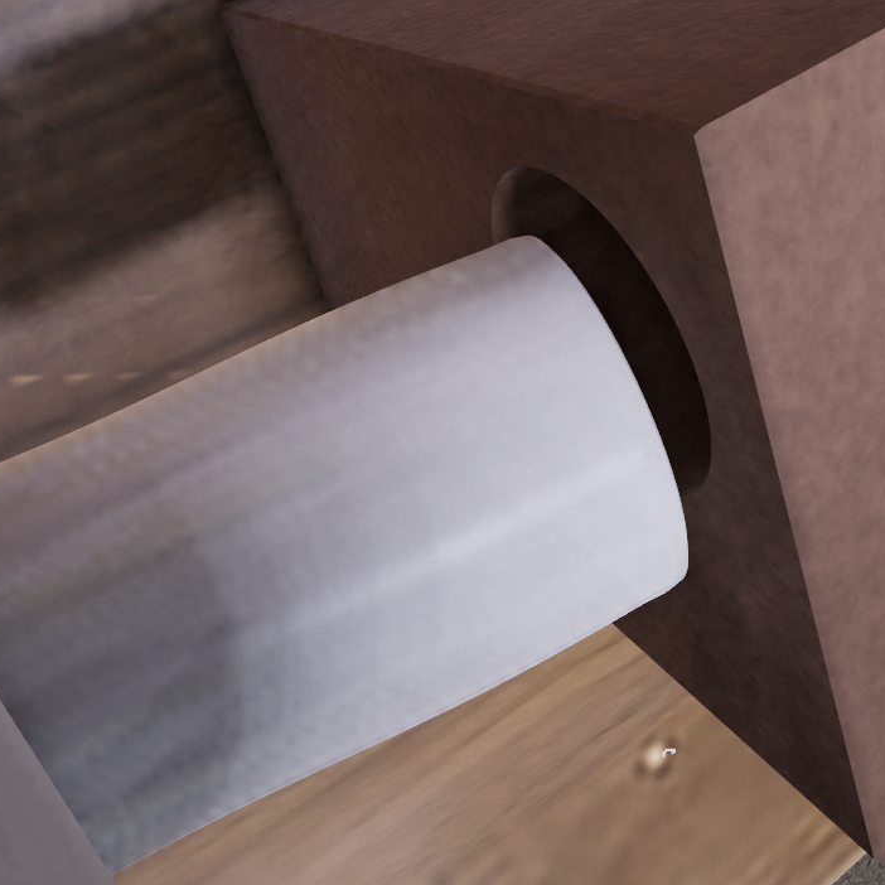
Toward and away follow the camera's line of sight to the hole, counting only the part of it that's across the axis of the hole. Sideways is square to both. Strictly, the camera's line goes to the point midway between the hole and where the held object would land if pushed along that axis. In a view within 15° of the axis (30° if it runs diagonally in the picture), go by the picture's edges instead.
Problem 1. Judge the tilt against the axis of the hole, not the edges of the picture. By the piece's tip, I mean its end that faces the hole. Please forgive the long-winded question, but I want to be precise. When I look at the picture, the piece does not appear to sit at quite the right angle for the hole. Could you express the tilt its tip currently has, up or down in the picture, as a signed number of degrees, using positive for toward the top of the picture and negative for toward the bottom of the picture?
-6°

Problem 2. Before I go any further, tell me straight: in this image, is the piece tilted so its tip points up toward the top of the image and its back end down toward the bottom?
No

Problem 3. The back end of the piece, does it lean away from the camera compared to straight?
Yes

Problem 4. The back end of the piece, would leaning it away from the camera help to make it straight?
No

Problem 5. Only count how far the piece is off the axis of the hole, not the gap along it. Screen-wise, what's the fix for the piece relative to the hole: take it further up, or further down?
Take it further up on the screen.

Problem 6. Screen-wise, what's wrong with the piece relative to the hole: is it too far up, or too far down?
It's too far down on the screen.

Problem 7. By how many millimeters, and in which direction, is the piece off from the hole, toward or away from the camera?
3.5 mm toward the camera

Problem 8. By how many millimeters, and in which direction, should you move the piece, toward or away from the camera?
3.5 mm away from the camera

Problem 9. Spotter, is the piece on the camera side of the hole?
Yes
